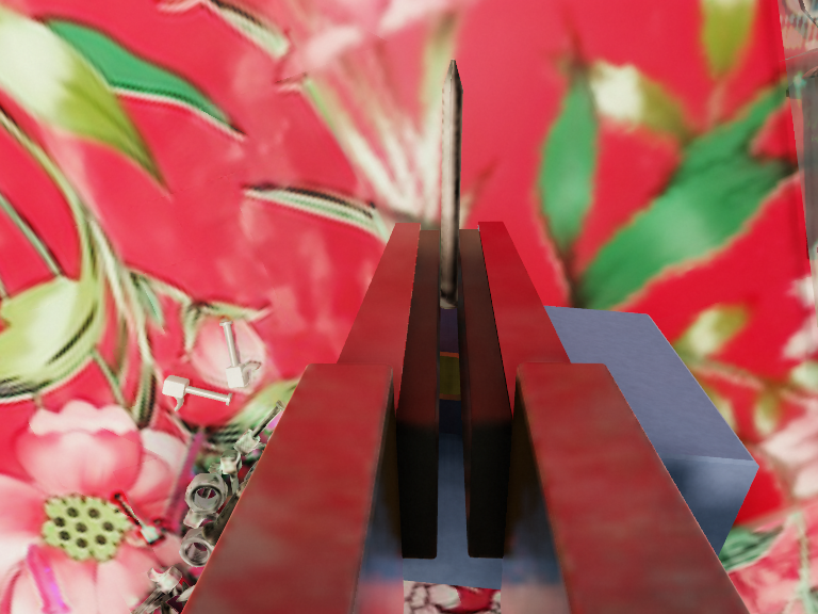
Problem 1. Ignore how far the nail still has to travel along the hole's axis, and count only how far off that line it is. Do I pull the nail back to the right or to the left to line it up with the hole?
right
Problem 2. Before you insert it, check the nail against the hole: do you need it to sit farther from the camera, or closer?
Closer
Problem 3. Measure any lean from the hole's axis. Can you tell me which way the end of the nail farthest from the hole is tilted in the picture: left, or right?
Left
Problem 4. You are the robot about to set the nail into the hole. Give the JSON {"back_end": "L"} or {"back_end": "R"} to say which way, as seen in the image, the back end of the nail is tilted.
{"back_end": "L"}
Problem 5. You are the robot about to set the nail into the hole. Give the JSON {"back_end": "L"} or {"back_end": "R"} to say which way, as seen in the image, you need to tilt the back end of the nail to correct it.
{"back_end": "R"}
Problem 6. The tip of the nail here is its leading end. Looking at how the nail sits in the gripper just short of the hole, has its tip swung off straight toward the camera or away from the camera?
Its tip has swung 6.5° away from the camera.
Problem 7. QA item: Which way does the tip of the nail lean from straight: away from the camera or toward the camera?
The tip leans 6.5° away from the camera.
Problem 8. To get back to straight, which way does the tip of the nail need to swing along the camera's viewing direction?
Toward the camera
